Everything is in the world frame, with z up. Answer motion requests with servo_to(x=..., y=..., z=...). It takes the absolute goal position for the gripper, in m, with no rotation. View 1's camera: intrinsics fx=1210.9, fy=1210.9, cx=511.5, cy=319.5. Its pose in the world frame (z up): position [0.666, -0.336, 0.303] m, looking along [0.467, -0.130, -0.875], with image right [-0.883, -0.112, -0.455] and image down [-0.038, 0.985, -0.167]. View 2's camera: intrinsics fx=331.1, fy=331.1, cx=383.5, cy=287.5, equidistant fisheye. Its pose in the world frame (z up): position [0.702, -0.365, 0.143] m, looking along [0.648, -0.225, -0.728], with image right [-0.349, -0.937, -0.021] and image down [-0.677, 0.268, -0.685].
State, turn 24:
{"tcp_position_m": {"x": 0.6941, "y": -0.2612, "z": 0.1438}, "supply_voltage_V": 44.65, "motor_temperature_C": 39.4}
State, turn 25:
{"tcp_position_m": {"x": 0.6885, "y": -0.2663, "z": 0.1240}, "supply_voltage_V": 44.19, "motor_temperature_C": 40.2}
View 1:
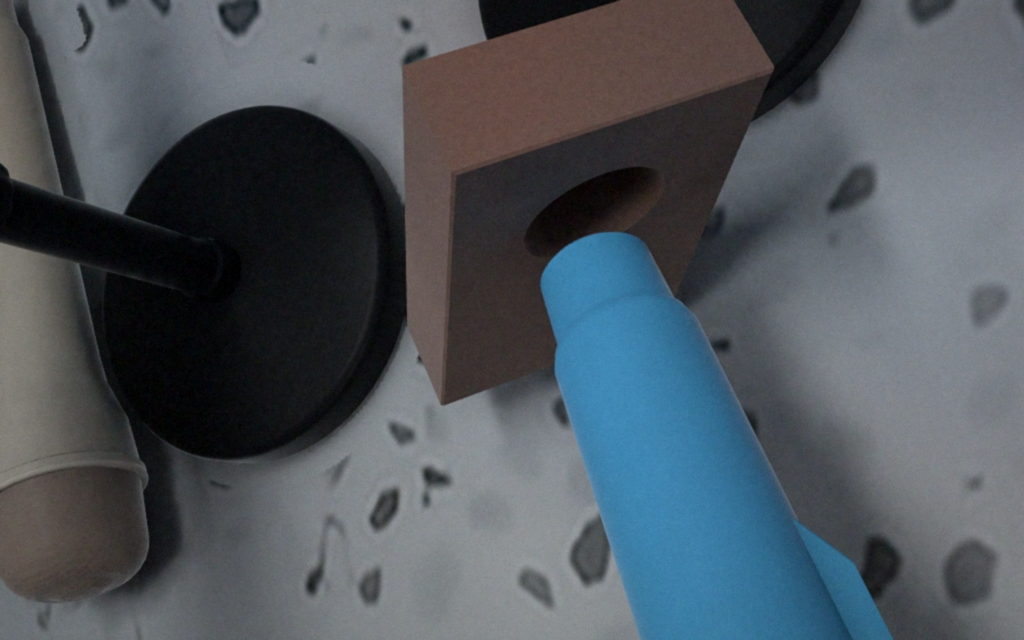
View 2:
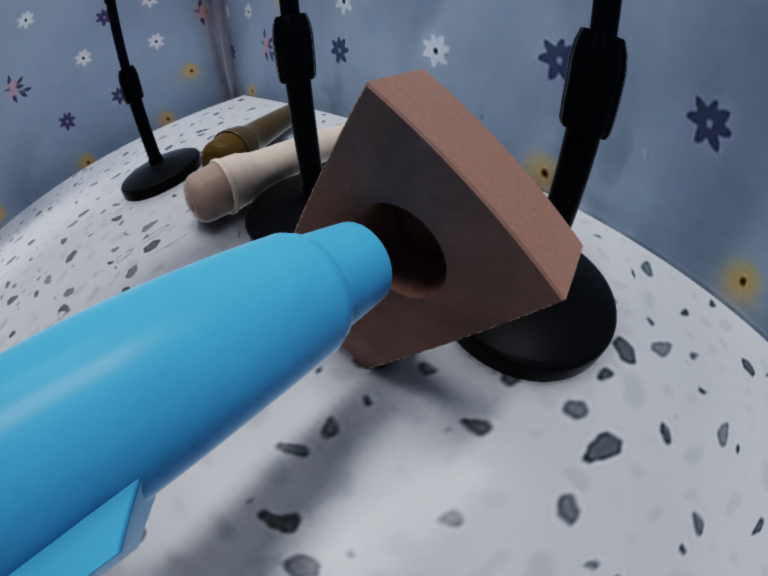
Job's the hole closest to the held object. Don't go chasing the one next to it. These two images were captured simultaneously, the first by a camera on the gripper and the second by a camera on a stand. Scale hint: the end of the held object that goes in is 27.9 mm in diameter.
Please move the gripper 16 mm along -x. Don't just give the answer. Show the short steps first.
Now at {"x": 0.6885, "y": -0.2663, "z": 0.1240}
Move by {"x": -0.0160, "y": 0.0000, "z": 0.0000}
x: 0.6885 - 0.0160 = 0.6725
y: -0.2663 + 0.0000 = -0.2663
z: 0.1240 + 0.0000 = 0.1240
Answer: servo_to(x=0.6725, y=-0.2663, z=0.1240)

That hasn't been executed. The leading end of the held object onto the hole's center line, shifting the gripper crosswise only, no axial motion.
servo_to(x=0.6846, y=-0.2689, z=0.1220)
